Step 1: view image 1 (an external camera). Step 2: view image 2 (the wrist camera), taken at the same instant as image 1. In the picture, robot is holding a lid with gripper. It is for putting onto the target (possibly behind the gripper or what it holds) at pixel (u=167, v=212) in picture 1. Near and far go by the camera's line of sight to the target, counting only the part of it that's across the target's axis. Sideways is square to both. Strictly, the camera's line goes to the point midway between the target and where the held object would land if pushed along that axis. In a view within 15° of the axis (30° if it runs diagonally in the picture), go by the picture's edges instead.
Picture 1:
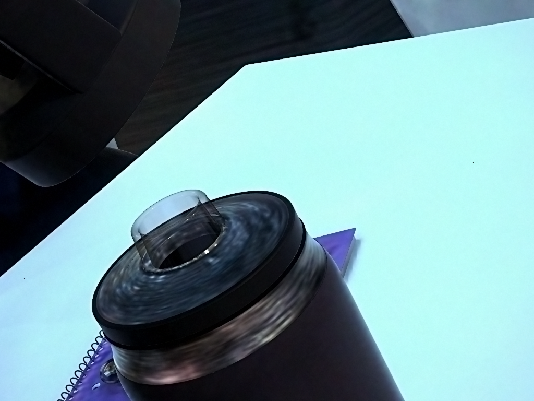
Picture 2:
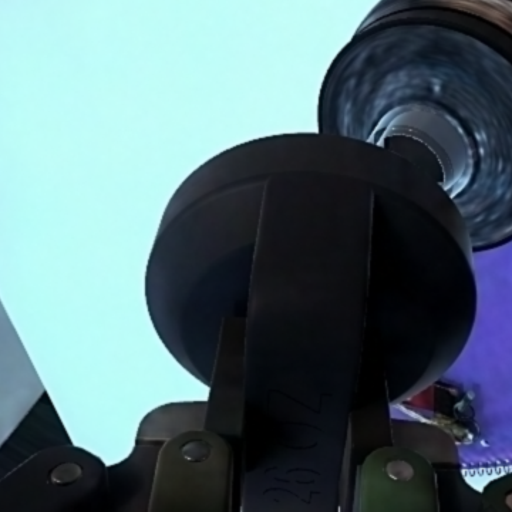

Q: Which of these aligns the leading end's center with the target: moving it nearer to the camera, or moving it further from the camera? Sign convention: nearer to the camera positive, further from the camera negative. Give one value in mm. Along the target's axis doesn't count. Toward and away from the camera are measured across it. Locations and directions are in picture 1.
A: +2

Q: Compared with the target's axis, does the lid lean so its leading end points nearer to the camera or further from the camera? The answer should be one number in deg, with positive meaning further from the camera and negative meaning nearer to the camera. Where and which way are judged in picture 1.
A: +6.2

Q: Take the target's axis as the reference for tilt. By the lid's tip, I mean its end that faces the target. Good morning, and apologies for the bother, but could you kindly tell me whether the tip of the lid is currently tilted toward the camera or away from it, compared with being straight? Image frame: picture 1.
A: Away

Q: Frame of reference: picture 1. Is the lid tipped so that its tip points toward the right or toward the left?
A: Its tip points toward the right.

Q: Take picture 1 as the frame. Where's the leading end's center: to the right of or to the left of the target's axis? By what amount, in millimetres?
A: 2 mm right

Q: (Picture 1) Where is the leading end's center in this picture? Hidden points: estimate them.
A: (102, 84)

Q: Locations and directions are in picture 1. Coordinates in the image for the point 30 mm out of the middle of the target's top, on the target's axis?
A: (124, 136)

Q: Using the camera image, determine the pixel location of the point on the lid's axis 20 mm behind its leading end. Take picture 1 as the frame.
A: (51, 48)

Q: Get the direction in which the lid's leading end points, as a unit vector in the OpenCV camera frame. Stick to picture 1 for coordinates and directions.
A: [0.72, 0.50, 0.49]

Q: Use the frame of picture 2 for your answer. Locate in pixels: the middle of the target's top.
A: (405, 172)

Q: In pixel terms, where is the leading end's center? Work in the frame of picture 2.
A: (313, 266)

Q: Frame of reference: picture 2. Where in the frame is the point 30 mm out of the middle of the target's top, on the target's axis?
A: (356, 227)

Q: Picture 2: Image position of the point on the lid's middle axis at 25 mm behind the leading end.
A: (305, 341)

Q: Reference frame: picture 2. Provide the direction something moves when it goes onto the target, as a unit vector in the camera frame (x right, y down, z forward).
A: [0.49, -0.51, 0.71]

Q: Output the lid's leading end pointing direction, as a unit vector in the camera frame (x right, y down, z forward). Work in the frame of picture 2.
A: [0.07, -0.62, 0.78]

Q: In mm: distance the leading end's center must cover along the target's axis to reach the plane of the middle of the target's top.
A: 47 mm

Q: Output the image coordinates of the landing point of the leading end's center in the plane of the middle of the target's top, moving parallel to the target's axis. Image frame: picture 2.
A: (395, 174)

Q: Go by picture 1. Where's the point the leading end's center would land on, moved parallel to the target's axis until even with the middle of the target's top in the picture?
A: (171, 206)

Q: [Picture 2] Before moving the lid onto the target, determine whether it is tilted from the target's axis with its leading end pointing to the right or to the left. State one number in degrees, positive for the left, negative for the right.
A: +22.8

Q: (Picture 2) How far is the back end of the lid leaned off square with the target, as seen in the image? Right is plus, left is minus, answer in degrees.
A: 22.8°

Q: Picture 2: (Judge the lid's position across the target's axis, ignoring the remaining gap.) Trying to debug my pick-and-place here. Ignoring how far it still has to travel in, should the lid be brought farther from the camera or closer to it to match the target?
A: Closer

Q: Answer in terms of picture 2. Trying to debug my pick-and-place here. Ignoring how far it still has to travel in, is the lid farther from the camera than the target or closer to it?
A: Farther
